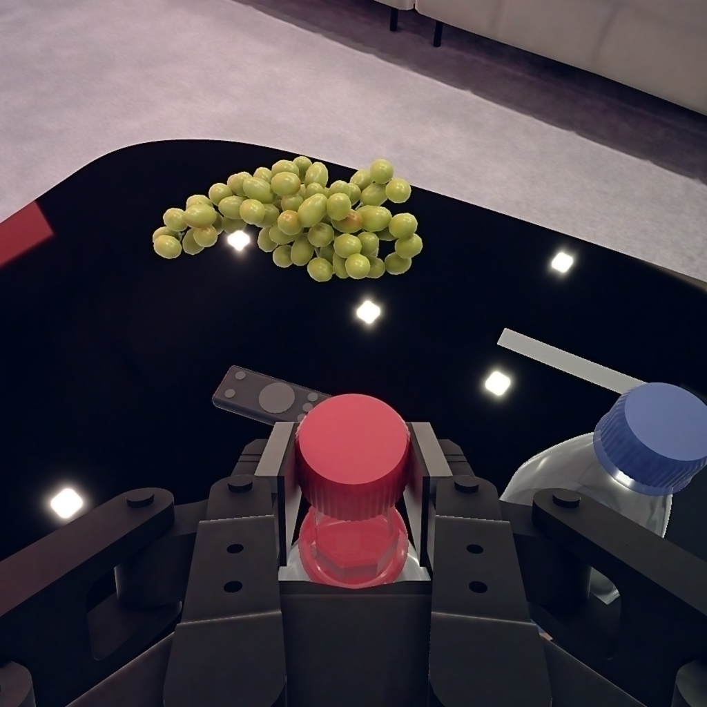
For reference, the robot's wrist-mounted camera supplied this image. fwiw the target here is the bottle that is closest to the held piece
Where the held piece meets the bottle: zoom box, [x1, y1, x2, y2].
[230, 380, 480, 630]
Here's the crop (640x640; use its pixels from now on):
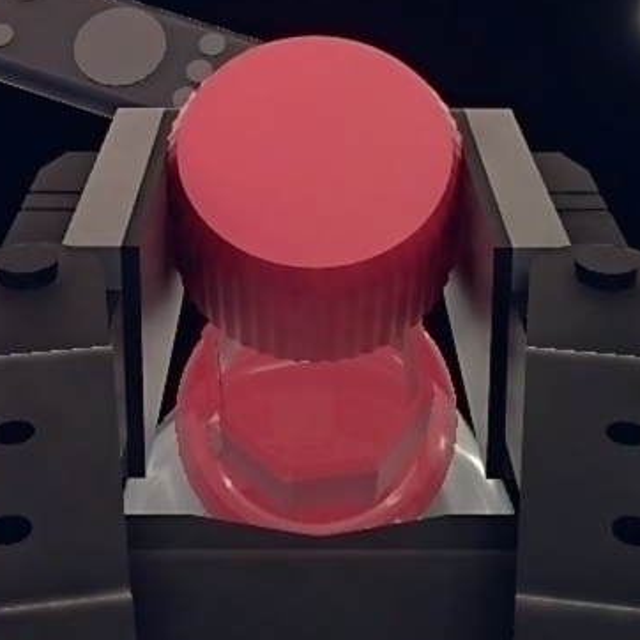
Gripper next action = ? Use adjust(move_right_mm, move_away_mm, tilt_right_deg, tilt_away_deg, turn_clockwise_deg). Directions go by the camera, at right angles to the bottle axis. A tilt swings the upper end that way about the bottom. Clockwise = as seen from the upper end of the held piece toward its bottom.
adjust(0.3, -12.5, 0, -6, 0)
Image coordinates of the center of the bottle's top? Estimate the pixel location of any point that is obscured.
[316, 362]
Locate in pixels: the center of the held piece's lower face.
[314, 229]
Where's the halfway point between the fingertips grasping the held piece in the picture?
[314, 215]
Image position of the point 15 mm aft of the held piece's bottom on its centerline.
[314, 150]
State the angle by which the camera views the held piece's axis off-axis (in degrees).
31°
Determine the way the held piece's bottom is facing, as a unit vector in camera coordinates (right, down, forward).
[0.00, 0.67, 0.74]
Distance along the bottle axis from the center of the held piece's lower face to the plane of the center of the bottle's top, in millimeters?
5.4 mm
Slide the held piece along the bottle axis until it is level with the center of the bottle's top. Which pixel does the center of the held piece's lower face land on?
[314, 250]
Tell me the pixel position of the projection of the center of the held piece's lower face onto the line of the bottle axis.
[316, 343]
